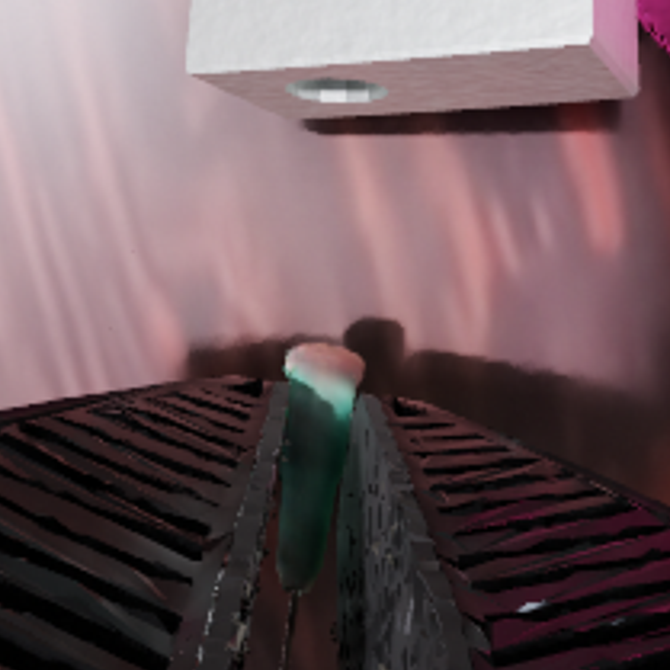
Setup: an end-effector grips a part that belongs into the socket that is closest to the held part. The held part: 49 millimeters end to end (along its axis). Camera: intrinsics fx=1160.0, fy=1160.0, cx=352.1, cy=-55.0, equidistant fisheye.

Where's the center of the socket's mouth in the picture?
(336, 90)
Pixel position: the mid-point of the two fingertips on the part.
(314, 435)
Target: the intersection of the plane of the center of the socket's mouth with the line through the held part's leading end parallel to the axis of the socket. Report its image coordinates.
(336, 104)
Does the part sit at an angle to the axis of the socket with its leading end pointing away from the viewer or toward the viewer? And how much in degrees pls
26.4 degrees away
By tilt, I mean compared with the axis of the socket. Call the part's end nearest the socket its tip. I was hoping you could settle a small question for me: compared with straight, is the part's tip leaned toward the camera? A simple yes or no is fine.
No
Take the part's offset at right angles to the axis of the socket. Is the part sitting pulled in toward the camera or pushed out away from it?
Pushed out away from the camera, 5 mm.
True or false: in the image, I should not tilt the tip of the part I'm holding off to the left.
False
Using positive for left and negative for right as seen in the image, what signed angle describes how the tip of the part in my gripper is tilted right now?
-4.1°
